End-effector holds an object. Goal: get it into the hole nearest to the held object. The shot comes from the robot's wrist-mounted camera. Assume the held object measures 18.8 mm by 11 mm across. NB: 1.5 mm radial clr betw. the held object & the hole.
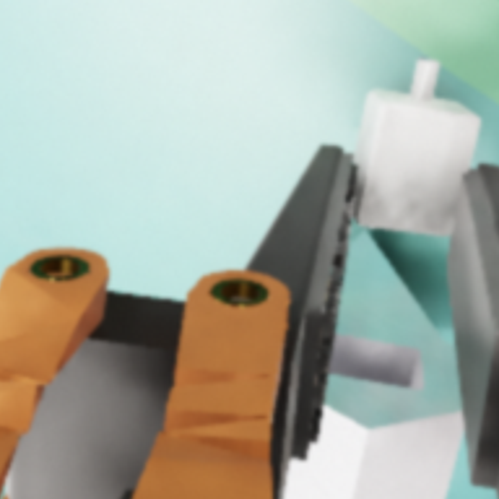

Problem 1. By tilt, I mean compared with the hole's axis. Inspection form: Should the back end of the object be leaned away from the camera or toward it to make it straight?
The back end should be leaned 5° toward the camera.
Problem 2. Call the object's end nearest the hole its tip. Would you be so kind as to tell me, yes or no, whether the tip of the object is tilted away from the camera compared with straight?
No
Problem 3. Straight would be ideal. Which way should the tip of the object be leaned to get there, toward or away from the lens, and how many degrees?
Away from the lens, 5°
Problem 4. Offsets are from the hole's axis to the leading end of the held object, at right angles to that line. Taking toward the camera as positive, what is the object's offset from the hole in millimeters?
-3.0 mm
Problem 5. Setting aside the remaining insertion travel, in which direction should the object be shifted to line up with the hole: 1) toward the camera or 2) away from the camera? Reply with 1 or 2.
1
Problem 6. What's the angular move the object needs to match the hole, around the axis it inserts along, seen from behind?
13 degrees clockwise
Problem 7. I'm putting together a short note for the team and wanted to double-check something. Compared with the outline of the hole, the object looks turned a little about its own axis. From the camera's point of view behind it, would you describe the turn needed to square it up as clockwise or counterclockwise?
Clockwise
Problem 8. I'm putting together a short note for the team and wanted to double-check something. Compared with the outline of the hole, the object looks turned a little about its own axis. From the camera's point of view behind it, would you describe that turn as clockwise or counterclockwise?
Counterclockwise
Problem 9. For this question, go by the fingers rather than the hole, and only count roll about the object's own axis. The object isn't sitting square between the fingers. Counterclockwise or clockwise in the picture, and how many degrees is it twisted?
Counterclockwise, 16°
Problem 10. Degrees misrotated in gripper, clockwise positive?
-16°
